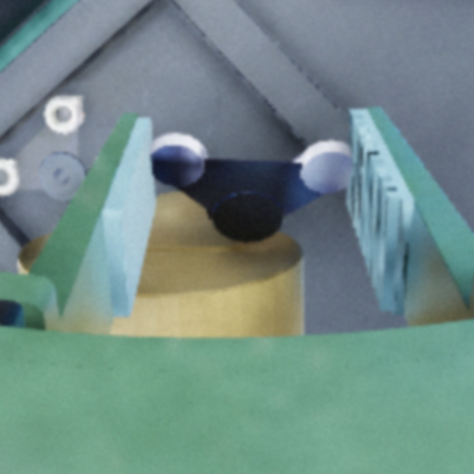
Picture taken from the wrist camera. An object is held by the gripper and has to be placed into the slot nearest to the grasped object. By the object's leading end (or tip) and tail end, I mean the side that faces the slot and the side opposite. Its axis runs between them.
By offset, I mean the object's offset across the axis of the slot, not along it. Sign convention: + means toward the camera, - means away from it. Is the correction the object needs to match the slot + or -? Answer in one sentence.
The correction is -.

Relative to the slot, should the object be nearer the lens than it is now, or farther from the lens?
Farther

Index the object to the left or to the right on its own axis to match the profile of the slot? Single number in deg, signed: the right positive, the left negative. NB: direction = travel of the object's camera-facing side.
0

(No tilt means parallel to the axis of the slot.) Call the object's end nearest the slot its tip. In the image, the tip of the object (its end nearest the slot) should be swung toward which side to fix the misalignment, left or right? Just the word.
right

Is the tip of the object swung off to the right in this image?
No.

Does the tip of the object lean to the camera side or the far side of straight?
It leans to the far side, by 29°.

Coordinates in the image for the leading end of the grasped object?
x=245, y=241

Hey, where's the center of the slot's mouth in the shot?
x=160, y=249

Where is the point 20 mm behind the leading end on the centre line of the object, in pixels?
x=251, y=179

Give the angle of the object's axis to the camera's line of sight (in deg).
46

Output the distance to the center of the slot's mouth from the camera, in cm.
18.6 cm

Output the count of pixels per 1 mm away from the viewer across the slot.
1.1

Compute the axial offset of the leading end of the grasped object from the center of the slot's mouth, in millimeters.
3.2

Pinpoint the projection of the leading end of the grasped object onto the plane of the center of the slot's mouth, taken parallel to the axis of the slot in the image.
x=245, y=253
